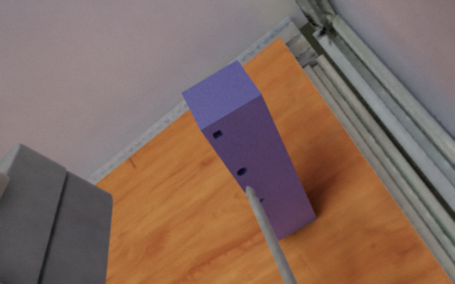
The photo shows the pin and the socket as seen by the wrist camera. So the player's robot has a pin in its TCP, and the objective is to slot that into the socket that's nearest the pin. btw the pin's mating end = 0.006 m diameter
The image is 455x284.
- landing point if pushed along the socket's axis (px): (236, 165)

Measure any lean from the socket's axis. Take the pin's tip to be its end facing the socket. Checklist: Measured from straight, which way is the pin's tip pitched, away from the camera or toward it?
The tip is pitched 8.4° away from the camera.

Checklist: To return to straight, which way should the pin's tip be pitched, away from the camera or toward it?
The tip should be pitched 8.4° toward the camera.
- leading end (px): (247, 186)

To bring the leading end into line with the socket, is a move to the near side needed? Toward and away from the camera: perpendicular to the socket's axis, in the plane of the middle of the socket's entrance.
no
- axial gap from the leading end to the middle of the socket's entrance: 19.1 mm
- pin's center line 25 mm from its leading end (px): (261, 216)
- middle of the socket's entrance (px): (242, 171)
